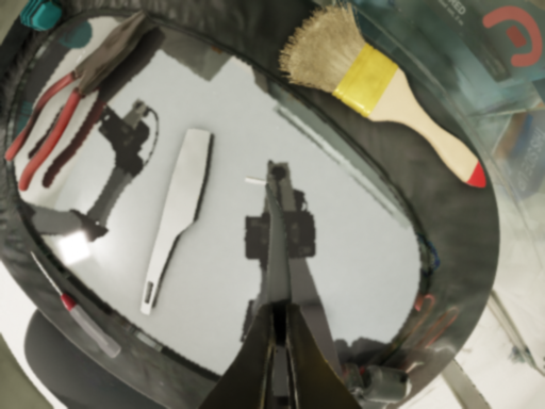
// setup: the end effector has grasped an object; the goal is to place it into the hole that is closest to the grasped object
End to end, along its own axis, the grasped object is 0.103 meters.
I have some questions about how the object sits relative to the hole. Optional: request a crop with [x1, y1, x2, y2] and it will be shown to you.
[220, 299, 330, 409]
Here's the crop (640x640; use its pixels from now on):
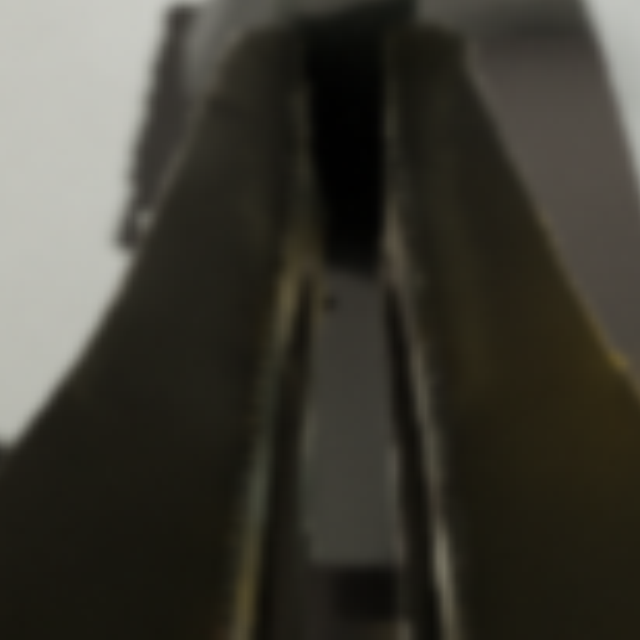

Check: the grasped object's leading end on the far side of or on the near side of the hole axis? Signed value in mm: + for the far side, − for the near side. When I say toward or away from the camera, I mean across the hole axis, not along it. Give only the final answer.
0

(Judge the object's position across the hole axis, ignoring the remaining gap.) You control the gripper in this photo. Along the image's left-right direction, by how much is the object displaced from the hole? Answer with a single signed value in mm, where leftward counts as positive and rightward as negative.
+4 mm
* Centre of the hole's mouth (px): [403, 593]

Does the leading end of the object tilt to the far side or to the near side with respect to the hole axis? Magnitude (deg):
Near side, 1 degree

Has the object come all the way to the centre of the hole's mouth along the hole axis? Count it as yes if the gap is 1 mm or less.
No

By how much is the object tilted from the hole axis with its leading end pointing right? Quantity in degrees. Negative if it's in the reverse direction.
+1
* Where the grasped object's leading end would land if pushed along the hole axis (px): [354, 597]
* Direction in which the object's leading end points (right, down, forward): [0.03, 0.99, 0.16]
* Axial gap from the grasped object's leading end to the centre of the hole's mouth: 6 mm
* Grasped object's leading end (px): [354, 555]
